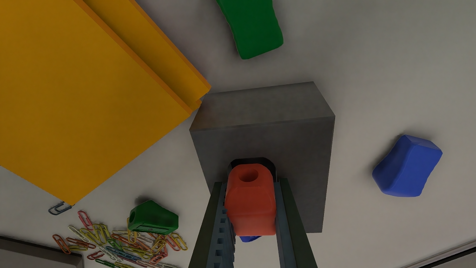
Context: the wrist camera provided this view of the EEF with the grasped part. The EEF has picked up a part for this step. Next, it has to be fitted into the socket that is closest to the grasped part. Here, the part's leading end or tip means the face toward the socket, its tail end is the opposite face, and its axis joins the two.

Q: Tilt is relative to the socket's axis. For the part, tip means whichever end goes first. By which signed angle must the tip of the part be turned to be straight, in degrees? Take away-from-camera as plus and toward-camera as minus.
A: -3°
